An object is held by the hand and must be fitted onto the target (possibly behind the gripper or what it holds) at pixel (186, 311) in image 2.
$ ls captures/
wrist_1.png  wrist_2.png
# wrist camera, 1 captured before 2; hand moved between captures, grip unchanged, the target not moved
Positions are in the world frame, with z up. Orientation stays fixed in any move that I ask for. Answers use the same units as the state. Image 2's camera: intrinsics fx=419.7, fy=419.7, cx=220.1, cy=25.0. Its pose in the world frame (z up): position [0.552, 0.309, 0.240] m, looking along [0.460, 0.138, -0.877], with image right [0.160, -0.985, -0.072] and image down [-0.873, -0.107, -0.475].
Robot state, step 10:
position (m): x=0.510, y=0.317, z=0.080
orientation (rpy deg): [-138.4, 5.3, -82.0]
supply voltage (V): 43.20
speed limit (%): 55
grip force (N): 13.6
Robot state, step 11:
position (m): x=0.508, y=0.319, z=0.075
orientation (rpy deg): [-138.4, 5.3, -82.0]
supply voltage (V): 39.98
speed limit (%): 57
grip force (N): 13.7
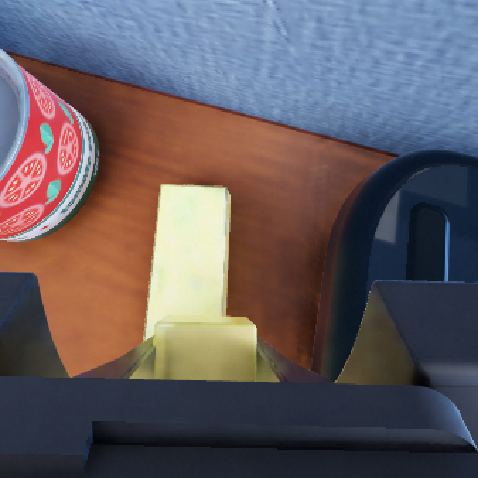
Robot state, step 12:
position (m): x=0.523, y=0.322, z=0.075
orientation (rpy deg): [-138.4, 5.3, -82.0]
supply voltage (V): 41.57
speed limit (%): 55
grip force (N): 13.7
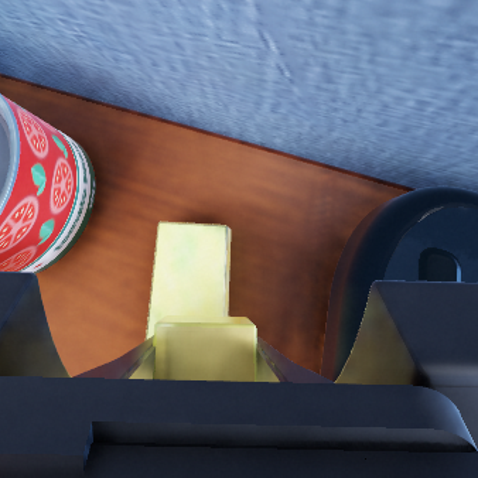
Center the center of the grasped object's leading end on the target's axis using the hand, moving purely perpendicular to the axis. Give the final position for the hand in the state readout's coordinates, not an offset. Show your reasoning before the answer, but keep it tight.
Now at x=0.523, y=0.322, z=0.075
Move by x=0.013, y=0.012, z=0.000
x: 0.523 + 0.013 = 0.536
y: 0.322 + 0.012 = 0.334
z: 0.075 + 0.000 = 0.075
=> x=0.536, y=0.334, z=0.075
